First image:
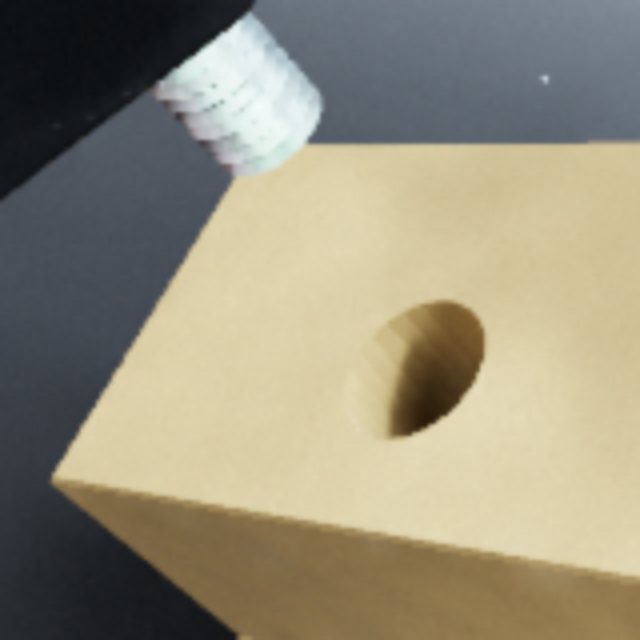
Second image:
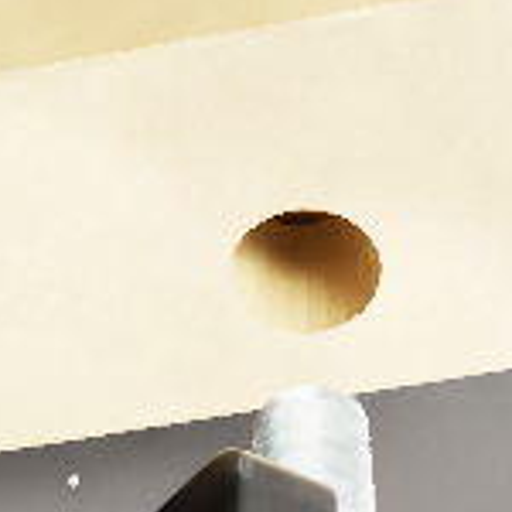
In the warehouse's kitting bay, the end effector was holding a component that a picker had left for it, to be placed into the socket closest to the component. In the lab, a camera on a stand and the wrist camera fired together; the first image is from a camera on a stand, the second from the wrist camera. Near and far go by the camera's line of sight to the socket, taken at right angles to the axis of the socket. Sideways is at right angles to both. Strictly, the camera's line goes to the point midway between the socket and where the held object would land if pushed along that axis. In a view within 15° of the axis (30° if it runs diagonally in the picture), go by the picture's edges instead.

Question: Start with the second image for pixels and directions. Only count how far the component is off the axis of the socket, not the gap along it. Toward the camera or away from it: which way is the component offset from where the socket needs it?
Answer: Toward
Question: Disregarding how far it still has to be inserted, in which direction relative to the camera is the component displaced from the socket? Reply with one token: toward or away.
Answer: toward
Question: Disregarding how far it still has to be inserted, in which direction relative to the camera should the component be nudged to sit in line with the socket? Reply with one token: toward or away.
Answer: away
